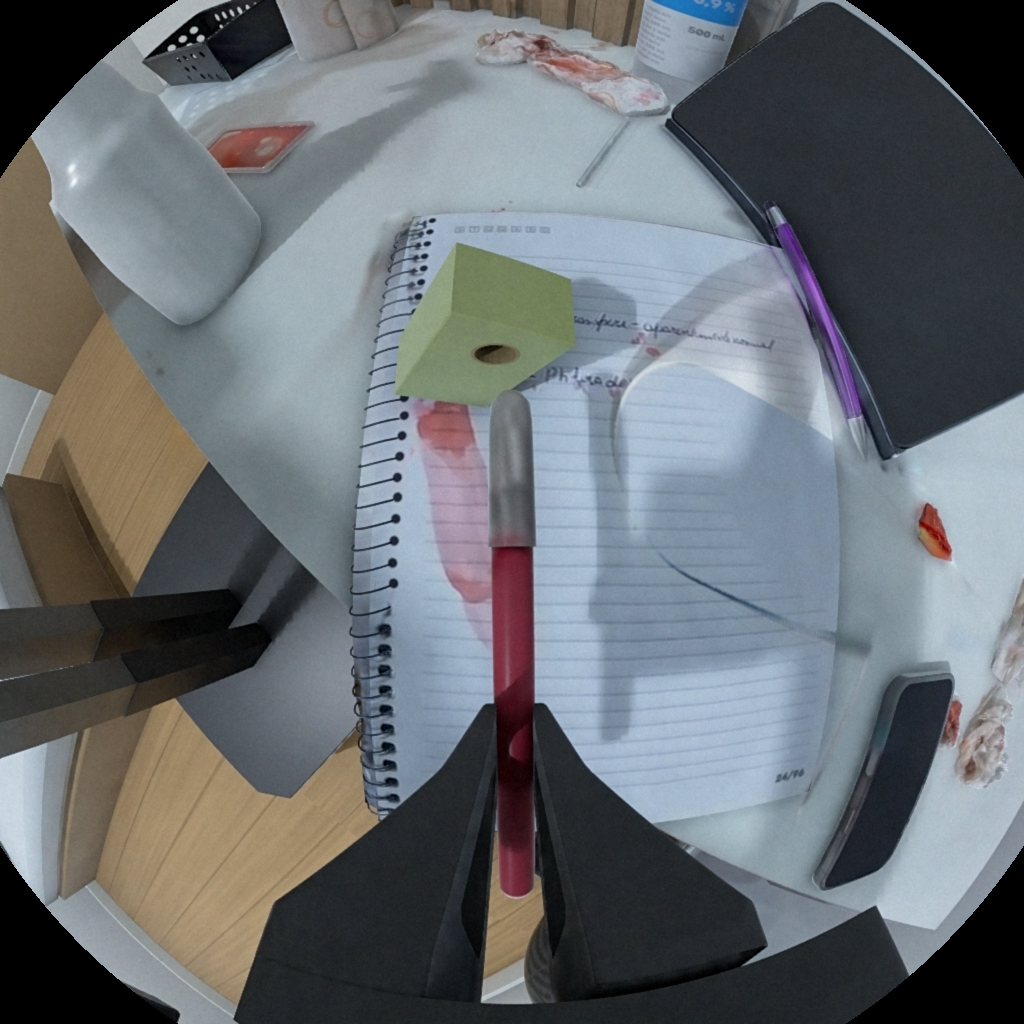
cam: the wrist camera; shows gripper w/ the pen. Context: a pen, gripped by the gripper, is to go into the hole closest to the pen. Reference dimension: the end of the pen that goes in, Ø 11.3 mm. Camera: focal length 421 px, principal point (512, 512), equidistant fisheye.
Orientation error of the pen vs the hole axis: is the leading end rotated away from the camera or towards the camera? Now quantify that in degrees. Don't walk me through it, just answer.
Away, 2 degrees
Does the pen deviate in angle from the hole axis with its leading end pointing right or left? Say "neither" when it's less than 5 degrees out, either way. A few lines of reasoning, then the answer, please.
Leading end at (510, 392)
50 mm back along its center line: (512, 585)
If it were straight, that would be at (509, 585)
The difference has a component of 2.9 px right
At about 4.06 px/mm, that's 2.9 / 4.06 = 0.7 mm
Its tail end leans asin(0.7 / 50) = 1° that way, so its leading end points left
=> neither
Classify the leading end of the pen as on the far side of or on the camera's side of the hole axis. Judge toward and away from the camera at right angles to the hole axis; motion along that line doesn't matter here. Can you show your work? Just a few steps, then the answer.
Leading end at (510, 392), hole at (495, 354)
Gap along the axis ≈ 13.9 mm
Pushed straight in, it lands at (510, 346)
Its miss has a component of 8.7 px towards the camera
Scale that way ≈ 1.6 px/mm
Offset = 8.7 / 1.6 = 5.4 mm
=> Camera's side
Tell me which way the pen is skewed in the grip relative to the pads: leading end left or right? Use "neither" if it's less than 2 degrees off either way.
neither
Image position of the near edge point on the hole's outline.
(495, 344)
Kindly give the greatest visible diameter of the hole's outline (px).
43 px
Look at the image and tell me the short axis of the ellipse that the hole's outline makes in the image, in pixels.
19 px
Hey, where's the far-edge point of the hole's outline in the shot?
(495, 363)
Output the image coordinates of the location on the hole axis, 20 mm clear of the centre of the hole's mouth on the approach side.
(494, 419)
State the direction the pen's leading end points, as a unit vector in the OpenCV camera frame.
[-0.01, -0.99, 0.13]
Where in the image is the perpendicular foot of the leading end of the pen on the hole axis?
(494, 399)
